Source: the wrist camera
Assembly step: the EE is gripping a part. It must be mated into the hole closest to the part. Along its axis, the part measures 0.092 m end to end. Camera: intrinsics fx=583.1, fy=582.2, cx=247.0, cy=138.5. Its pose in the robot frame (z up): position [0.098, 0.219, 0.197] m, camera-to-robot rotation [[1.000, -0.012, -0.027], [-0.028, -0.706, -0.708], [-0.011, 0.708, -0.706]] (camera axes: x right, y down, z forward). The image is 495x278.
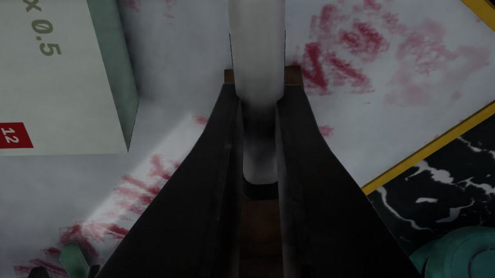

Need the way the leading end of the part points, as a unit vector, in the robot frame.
[0.01, -0.98, -0.21]

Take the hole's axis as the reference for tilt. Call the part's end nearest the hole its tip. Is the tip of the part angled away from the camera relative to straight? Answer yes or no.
yes

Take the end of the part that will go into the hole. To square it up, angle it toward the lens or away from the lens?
Toward the lens

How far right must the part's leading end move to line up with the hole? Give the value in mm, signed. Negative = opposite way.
0.2

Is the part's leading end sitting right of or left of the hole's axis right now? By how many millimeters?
0.2 mm left

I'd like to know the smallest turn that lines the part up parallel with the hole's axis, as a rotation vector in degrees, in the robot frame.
[-12, 0, 0]

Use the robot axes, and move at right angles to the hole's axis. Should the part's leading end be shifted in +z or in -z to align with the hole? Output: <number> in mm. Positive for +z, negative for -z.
5.3

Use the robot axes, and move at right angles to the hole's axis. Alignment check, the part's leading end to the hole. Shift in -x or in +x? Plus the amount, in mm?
0.3 mm +x

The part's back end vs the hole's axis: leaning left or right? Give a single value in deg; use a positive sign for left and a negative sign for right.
0

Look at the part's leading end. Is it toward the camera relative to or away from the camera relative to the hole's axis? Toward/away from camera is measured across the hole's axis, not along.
Away

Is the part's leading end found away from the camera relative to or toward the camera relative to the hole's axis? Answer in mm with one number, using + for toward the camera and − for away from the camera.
-5.3

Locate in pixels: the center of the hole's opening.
(264, 187)

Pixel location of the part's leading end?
(262, 172)

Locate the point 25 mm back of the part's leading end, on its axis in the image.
(261, 132)

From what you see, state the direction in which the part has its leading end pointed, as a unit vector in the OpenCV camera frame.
[0.04, 0.54, 0.84]

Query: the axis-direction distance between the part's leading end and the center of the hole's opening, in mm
1.2

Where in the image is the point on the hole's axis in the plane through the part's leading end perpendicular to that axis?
(264, 184)
